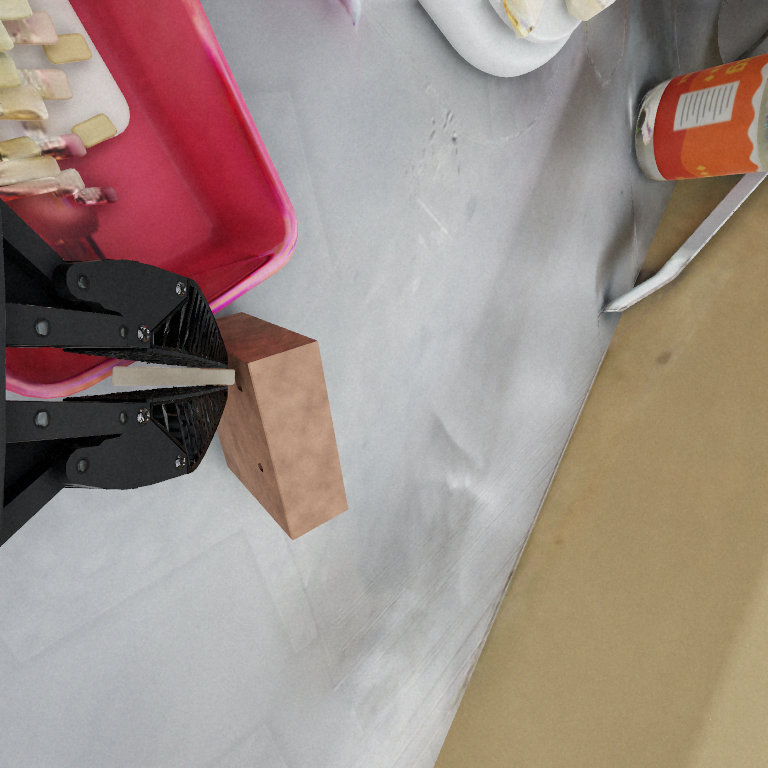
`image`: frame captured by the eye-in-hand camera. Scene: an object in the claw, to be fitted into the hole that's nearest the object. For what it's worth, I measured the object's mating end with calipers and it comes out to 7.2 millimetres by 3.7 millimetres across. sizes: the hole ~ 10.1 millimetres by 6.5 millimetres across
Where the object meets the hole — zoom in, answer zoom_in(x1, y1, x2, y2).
zoom_in(160, 350, 260, 450)
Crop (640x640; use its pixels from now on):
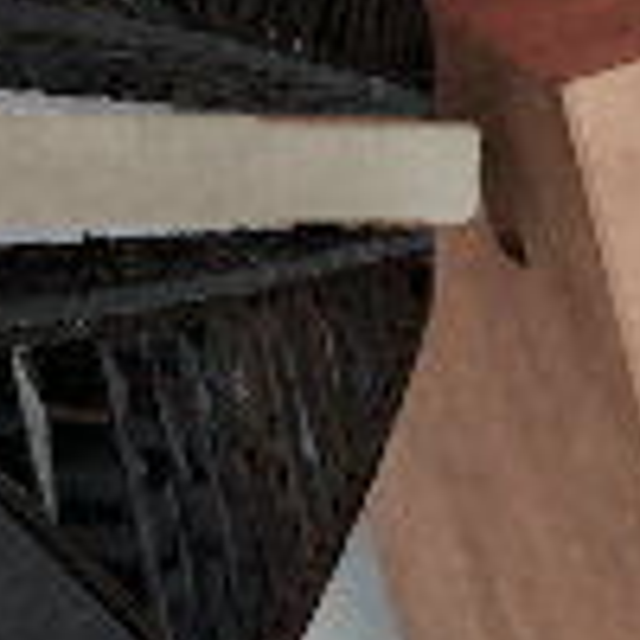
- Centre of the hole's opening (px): (496, 194)
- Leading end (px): (474, 172)
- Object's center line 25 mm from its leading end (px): (78, 169)
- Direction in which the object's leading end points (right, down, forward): [0.84, 0.00, 0.55]
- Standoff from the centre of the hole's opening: 0.8 mm
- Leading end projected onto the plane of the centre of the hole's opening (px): (485, 168)

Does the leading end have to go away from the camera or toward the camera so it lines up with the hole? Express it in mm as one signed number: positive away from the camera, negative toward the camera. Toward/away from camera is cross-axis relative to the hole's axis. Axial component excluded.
-0.2

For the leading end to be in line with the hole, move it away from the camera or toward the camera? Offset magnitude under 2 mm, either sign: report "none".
none

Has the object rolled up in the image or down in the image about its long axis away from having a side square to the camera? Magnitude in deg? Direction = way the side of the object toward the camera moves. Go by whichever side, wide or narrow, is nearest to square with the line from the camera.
Can't tell exactly from this view: probably between 15 degrees up and 14 degrees down. A closer look or another angle would help.

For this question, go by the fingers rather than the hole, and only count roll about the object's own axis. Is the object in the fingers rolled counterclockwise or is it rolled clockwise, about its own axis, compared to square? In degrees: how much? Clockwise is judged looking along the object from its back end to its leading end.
Hard to tell from this view: somewhere between 15 degrees clockwise and 13 degrees counterclockwise. I'd look again from closer, or from another side.

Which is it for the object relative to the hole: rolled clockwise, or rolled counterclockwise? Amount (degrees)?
Unclear from this view: probably between 3 degrees counterclockwise and 32 degrees counterclockwise. I'd look again from closer, or from another side.

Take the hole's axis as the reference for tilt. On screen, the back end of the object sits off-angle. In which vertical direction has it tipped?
Up

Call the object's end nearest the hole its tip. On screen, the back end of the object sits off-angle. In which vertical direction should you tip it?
Down
